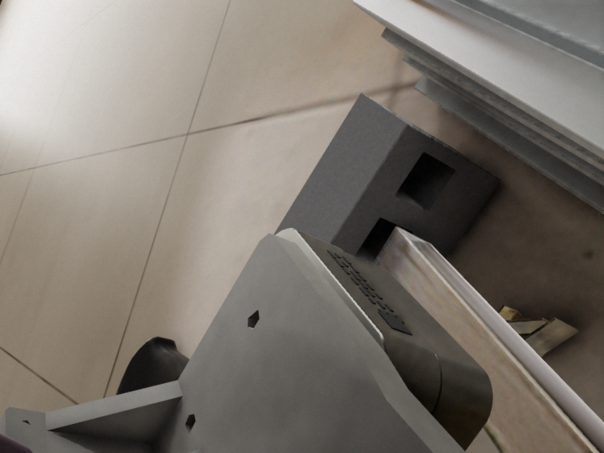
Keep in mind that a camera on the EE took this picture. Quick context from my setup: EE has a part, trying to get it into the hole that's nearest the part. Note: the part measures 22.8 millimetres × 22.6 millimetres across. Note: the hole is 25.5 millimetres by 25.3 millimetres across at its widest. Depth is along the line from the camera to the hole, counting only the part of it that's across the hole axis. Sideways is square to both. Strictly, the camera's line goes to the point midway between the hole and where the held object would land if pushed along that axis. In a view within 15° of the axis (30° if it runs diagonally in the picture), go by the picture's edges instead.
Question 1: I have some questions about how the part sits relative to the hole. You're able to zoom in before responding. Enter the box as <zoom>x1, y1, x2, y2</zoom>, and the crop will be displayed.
<zoom>310, 130, 530, 350</zoom>
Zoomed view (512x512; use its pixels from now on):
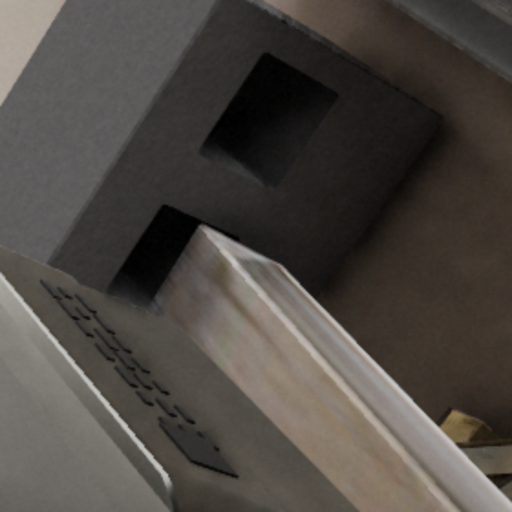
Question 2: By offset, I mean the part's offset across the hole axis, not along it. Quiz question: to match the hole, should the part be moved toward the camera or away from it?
Toward it
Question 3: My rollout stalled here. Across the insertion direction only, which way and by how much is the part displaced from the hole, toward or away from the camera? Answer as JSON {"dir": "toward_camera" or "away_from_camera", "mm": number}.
{"dir": "away_from_camera", "mm": 6}
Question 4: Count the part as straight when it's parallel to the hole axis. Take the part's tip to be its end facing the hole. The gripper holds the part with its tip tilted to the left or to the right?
The tip is tilted to the right.
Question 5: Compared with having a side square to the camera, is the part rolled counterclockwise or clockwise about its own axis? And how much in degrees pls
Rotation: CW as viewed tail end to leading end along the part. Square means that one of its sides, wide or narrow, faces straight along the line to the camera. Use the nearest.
counterclockwise, 21°
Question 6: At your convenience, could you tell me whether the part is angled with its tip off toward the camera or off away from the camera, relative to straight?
Away
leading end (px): [215, 288]
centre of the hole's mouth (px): [171, 268]
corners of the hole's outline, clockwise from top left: [163, 203], [241, 238], [178, 330], [99, 299]
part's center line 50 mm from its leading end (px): [293, 384]
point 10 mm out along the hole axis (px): [194, 292]
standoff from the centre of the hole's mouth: 8 mm
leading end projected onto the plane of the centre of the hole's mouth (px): [198, 271]
